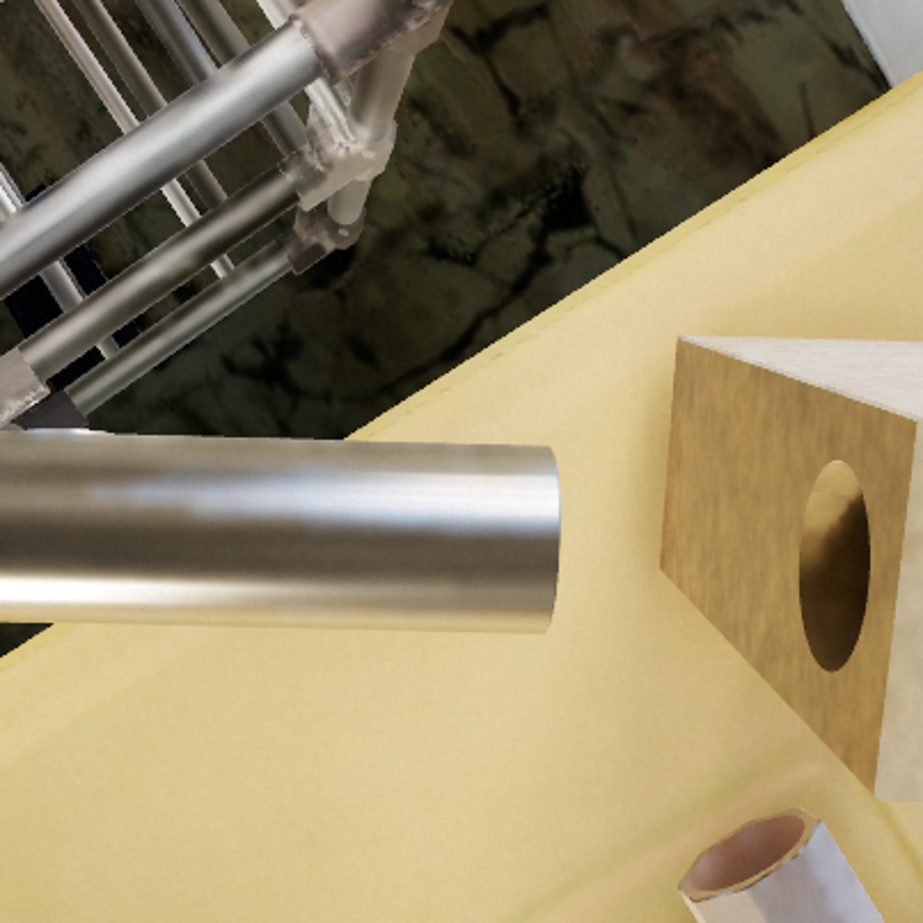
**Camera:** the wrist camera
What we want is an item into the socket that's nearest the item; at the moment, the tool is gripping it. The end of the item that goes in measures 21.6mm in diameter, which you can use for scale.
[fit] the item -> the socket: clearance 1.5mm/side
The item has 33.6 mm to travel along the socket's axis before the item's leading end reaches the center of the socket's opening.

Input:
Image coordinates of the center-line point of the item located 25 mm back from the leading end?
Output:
(329, 535)

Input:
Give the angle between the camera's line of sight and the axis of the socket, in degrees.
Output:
71 degrees

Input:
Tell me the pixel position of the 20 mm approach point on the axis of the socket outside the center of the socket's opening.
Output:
(661, 562)

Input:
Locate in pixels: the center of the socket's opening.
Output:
(832, 566)

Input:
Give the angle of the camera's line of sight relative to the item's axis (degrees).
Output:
83 degrees

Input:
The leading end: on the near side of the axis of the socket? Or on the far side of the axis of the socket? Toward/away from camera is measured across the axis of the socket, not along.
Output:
Near side

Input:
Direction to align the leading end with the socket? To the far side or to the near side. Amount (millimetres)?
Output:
Far side, 2 mm

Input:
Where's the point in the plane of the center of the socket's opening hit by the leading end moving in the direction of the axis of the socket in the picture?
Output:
(838, 546)

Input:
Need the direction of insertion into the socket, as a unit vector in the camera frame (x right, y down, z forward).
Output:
[1.00, 0.02, 0.03]

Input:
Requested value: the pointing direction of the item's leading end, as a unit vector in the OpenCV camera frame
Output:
[1.00, 0.02, 0.01]

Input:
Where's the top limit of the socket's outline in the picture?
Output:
(835, 460)

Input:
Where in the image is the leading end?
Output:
(548, 540)

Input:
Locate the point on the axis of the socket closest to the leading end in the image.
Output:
(545, 560)
